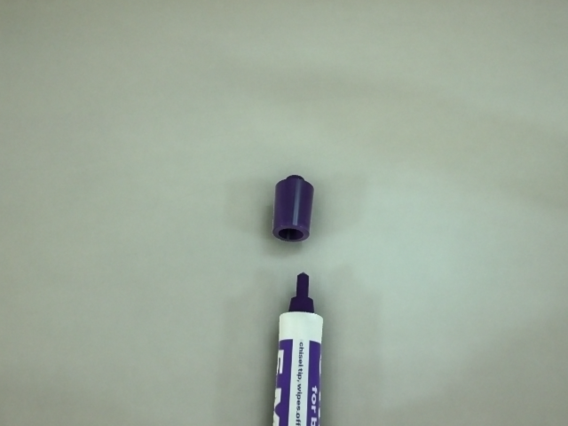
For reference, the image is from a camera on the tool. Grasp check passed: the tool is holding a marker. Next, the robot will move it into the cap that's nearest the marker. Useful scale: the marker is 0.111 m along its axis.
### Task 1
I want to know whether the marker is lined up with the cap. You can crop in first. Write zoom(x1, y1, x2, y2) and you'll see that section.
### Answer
zoom(240, 190, 410, 360)
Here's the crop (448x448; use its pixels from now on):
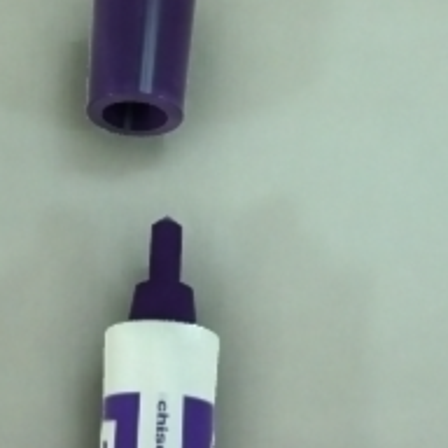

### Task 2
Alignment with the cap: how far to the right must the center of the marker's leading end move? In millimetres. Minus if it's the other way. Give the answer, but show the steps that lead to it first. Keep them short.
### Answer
Leading end at (167, 215), cap at (134, 116)
Gap along the axis ≈ 17.3 mm
Pushed straight in, it lands at (173, 117)
Its miss has a component of 38.9 px to the right
Scale that way ≈ 5.95 px/mm
Offset = 38.9 / 5.95 = 6.5 mm
Answer: -6.5

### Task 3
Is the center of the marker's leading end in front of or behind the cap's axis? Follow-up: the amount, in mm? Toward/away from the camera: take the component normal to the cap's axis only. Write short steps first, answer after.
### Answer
Leading end at (167, 215), cap at (134, 116)
Gap along the axis ≈ 17.3 mm
Pushed straight in, it lands at (173, 117)
Its miss has a component of 1.9 px toward the viewer
Scale that way ≈ 2.63 px/mm
Offset = 1.9 / 2.63 = 0.7 mm
Answer: 0.7 mm in front

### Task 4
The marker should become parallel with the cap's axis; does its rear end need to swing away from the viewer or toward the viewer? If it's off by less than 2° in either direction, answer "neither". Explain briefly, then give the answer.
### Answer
Leading end at (167, 215)
30 mm back along its center line: (158, 410)
If it were straight, that would be at (155, 410)
The difference has a component of 0.2 px away from the viewer
At about 1.33 px/mm, that's 0.2 / 1.33 = 0.2 mm
Its rear end leans asin(0.2 / 30) = 0° that way
Answer: neither

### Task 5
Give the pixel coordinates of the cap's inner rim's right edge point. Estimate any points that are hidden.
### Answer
(167, 119)

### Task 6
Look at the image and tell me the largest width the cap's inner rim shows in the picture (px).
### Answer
66

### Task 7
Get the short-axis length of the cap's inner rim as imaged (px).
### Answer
29

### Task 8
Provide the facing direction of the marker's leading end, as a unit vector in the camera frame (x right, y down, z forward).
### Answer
[0.07, -0.87, 0.49]

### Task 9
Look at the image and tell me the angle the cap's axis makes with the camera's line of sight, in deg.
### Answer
64

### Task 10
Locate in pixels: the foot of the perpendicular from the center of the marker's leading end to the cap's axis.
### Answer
(126, 213)
